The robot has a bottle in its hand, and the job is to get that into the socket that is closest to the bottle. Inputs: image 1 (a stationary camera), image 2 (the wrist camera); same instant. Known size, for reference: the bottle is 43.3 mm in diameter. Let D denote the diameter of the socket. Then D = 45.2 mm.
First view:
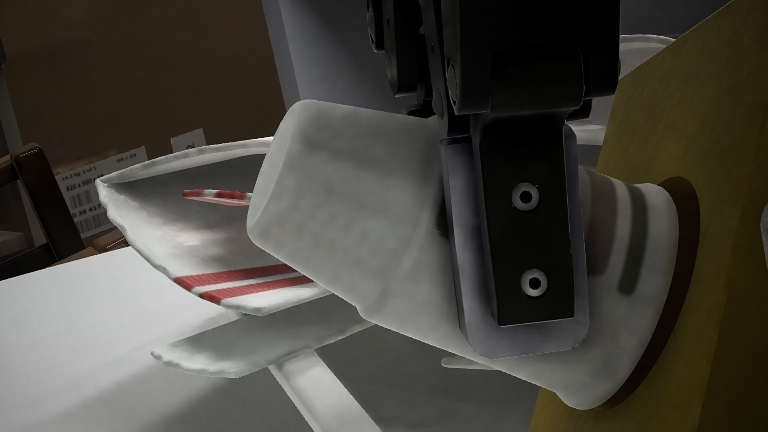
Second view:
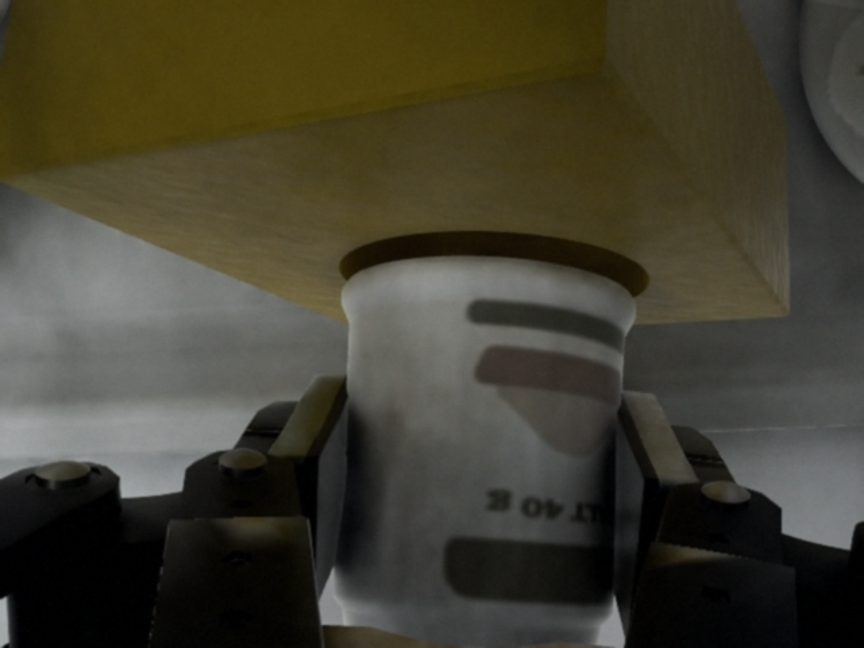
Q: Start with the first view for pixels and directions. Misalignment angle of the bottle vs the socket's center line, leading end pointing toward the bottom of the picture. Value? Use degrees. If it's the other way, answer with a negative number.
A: 0
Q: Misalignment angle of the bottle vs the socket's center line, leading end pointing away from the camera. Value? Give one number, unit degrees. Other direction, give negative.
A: 0
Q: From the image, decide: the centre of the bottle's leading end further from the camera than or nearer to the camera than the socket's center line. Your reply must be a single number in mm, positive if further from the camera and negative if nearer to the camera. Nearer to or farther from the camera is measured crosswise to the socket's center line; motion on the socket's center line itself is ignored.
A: 0.9
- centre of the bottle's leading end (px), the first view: (621,298)
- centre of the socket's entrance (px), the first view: (637,292)
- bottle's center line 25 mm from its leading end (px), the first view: (497,252)
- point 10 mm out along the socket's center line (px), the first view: (588,274)
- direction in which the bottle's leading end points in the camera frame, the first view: [0.92, 0.34, 0.21]
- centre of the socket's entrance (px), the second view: (492,279)
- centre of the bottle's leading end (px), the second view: (487,297)
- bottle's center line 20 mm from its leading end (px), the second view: (480,431)
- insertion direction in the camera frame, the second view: [0.06, -0.97, 0.22]
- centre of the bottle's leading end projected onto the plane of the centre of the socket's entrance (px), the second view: (488,283)
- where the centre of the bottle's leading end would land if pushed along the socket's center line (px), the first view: (631,302)
